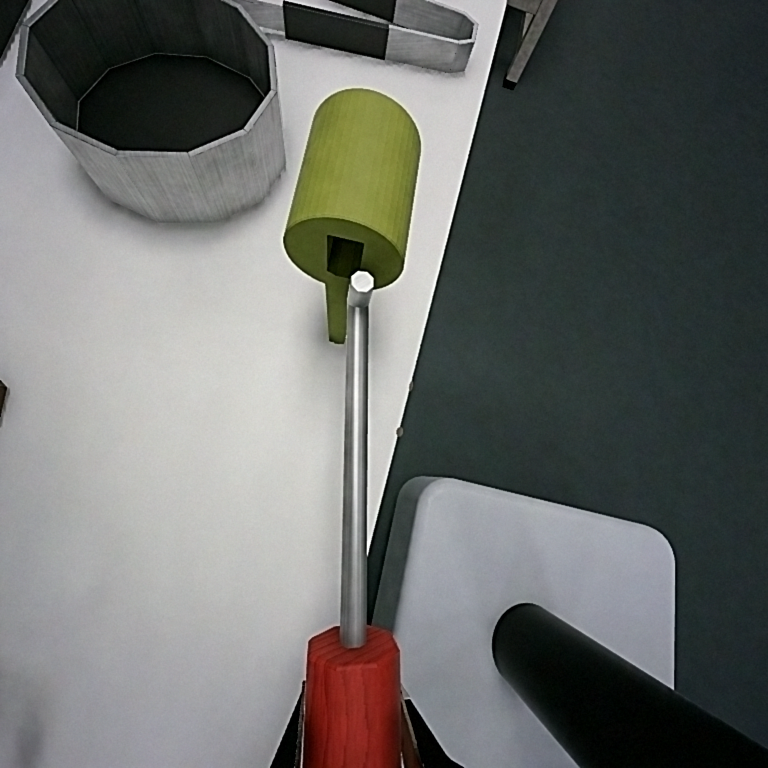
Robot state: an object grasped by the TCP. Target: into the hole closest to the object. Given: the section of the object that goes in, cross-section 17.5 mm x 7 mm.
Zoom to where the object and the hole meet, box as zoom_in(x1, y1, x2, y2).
zoom_in(190, 240, 500, 550)
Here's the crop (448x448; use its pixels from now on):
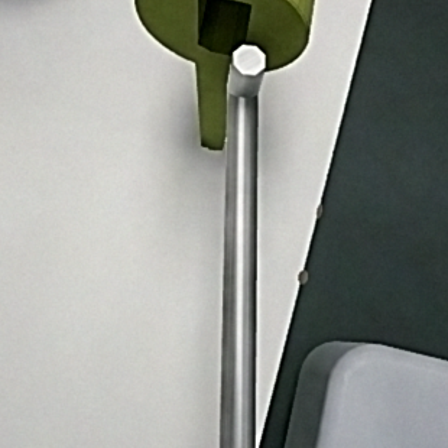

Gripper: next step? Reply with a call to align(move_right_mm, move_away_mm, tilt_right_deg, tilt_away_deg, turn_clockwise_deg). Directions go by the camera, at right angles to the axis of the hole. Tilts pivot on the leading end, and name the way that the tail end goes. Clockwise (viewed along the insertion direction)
align(-6.4, -3.3, -9, 0, 0)

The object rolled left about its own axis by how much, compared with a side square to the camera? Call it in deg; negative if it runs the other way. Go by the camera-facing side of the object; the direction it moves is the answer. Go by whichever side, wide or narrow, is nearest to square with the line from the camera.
-5
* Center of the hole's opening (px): [222, 28]
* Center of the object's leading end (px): [245, 65]
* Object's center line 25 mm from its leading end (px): [243, 171]
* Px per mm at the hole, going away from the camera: 2.6
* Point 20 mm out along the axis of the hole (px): [206, 111]
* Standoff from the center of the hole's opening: 5.7 mm
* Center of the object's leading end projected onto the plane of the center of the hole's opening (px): [249, 43]
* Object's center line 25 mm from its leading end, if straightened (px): [226, 169]
